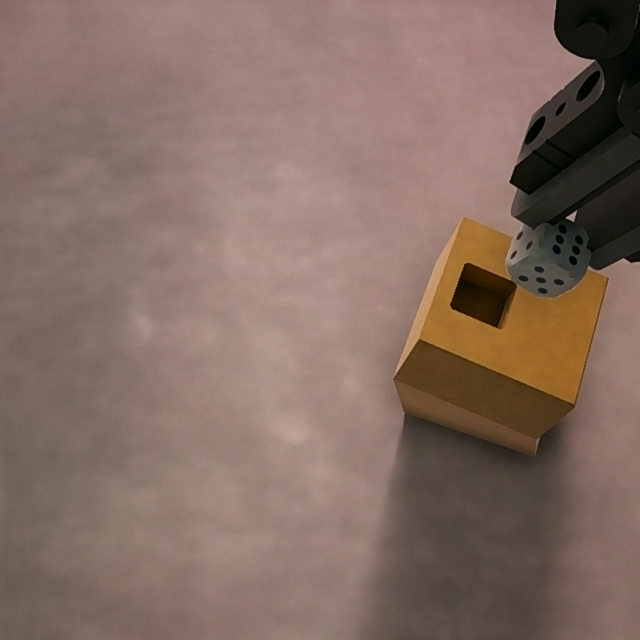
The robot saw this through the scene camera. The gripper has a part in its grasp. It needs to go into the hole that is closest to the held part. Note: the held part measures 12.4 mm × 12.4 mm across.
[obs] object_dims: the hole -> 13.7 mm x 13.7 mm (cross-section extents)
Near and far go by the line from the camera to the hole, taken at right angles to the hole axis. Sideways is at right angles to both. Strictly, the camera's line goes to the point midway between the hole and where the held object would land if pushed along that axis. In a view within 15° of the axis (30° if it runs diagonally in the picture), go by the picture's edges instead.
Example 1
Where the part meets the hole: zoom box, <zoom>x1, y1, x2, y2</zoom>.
<zoom>420, 240, 640, 460</zoom>
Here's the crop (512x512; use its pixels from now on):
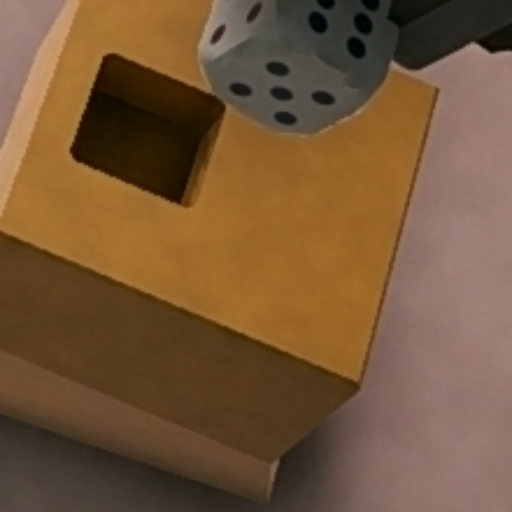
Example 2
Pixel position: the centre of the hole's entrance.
(149,129)
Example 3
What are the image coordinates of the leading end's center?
(255,62)
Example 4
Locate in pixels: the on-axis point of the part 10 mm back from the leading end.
(325,21)
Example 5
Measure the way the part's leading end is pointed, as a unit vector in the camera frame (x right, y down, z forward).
[-0.42, 0.31, 0.85]
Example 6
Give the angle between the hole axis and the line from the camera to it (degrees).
33.4
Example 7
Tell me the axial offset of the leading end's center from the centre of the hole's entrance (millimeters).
24.9
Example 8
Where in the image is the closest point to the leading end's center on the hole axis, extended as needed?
(238,6)
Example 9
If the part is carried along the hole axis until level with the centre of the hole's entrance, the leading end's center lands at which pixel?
(163,180)
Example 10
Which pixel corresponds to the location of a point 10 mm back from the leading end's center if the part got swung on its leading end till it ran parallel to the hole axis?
(298,7)
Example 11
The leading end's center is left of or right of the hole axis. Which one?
right
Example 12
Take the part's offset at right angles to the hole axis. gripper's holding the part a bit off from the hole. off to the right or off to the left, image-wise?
to the right
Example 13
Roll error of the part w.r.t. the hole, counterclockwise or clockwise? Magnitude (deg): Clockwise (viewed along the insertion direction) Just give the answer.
0.1° counterclockwise
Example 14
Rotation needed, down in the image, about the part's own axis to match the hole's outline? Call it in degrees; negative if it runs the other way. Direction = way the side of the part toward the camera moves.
-0.1
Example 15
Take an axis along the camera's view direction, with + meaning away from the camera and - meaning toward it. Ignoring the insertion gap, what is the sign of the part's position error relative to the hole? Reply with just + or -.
-
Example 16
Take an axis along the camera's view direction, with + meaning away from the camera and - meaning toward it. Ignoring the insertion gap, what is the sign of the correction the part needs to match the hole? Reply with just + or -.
+
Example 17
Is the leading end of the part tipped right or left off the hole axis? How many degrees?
15.2° left
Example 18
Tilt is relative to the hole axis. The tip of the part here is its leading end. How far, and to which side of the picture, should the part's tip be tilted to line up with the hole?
15.2° to the right
